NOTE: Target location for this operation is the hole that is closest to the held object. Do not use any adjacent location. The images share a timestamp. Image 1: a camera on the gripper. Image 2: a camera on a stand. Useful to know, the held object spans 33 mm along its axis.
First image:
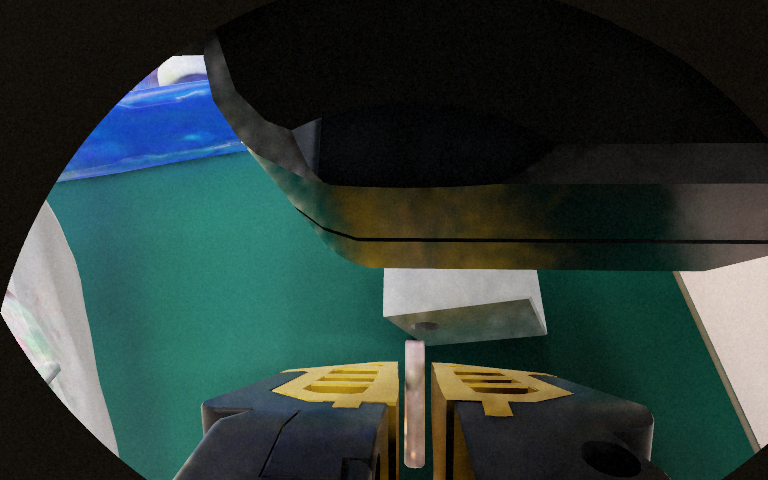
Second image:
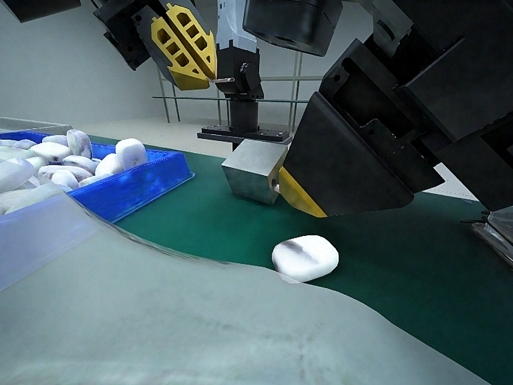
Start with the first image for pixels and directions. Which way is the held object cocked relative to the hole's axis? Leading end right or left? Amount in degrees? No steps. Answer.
Right, 1°
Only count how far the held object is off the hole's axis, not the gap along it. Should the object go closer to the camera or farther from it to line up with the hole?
Closer
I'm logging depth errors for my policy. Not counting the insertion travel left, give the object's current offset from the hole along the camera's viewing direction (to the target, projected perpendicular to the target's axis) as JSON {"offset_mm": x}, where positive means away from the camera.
{"offset_mm": 2.4}
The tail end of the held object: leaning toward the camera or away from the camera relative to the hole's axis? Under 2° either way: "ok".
Away
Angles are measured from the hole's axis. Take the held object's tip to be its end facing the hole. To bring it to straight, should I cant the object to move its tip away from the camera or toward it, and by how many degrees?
Tip away from the camera, 15°
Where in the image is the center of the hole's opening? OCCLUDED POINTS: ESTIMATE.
[425, 326]
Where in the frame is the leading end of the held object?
[414, 340]
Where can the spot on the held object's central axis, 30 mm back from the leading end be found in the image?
[414, 453]
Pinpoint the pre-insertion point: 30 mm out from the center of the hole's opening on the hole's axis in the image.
[429, 442]
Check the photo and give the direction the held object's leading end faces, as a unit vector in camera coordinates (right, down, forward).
[0.02, -0.97, 0.23]
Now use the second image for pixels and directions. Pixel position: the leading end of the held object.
[275, 186]
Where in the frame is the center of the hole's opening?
[273, 181]
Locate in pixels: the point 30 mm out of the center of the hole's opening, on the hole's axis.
[311, 191]
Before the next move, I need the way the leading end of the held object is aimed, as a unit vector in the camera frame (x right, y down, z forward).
[-0.83, -0.48, 0.31]
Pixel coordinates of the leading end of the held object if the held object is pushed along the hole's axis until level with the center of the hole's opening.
[271, 185]
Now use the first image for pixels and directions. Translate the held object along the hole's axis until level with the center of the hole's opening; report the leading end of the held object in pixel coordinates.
[414, 328]
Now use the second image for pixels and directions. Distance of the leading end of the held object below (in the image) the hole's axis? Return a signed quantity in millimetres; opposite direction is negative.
3.7
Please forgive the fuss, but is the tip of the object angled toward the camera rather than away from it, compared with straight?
Yes
